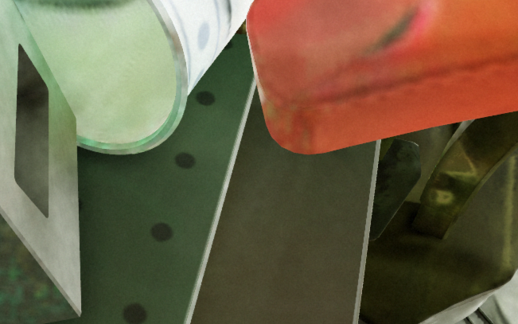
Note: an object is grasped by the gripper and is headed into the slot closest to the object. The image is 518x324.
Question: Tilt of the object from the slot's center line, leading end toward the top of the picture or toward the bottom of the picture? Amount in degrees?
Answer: 0 deg
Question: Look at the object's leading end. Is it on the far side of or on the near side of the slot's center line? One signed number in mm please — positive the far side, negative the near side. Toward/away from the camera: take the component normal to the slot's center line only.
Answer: 1
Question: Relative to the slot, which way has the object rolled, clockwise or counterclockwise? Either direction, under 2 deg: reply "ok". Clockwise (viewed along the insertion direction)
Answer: ok
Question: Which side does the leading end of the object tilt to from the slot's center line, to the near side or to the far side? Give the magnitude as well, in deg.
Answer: 0 deg
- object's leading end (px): (254, 76)
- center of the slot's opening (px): (33, 129)
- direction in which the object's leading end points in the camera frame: [-0.96, 0.22, 0.18]
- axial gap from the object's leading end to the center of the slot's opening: 49 mm
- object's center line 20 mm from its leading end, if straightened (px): (352, 53)
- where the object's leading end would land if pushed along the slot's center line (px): (33, 127)
